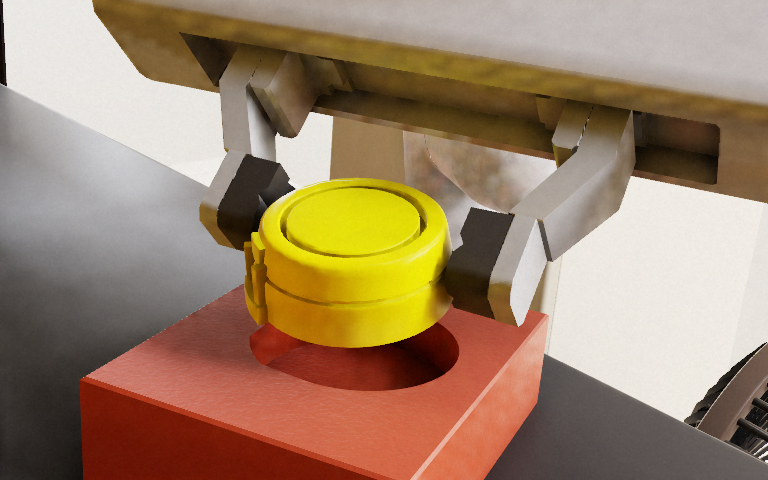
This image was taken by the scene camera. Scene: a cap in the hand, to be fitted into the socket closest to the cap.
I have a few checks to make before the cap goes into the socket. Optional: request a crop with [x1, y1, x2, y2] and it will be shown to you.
[150, 70, 530, 450]
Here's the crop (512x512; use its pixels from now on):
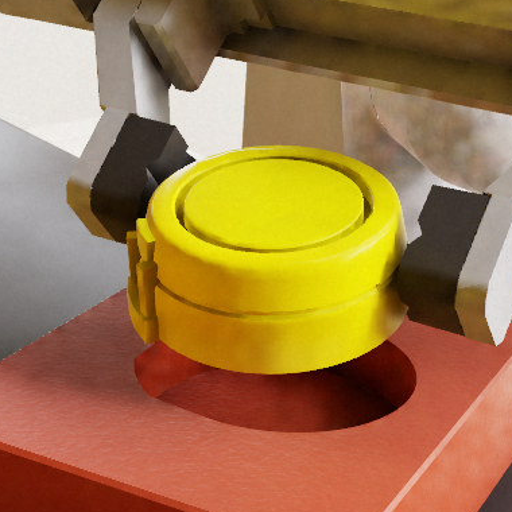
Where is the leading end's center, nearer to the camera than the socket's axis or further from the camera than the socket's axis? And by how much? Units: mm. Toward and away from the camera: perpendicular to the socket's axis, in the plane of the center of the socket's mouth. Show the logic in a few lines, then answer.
Leading end at (270,297), socket at (276,366)
Gap along the axis ≈ 12.0 mm
Pushed straight in, it lands at (265,363)
Its miss has a component of 2.8 px further from the camera
Scale that way ≈ 2.66 px/mm
Offset = 2.8 / 2.66 = 1.1 mm
Answer: Further, 1.1 mm
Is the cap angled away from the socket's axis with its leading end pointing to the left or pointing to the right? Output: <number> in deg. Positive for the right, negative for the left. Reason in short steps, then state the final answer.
Leading end at (270,297)
10 mm back along its center line: (268,245)
If it were straight, that would be at (273,241)
The difference has a component of 5.1 px to the left
At about 6.2 px/mm, that's 5.1 / 6.2 = 0.8 mm
Its top leans asin(0.8 / 10) = 5° that way, so its leading end points to the right
Answer: +5
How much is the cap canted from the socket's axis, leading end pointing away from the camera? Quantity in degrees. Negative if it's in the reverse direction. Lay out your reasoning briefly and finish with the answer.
If it were straight, the cap would be seen about 67° from end-on
It's seen about 56° from end-on
Its top leans 67 - 56 = 11° nearer to the camera, so its leading end points further from the camera
Answer: +11
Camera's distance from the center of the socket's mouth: 22.5 cm
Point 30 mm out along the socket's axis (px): (287,197)
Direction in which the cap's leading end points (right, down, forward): [0.01, 0.86, 0.51]
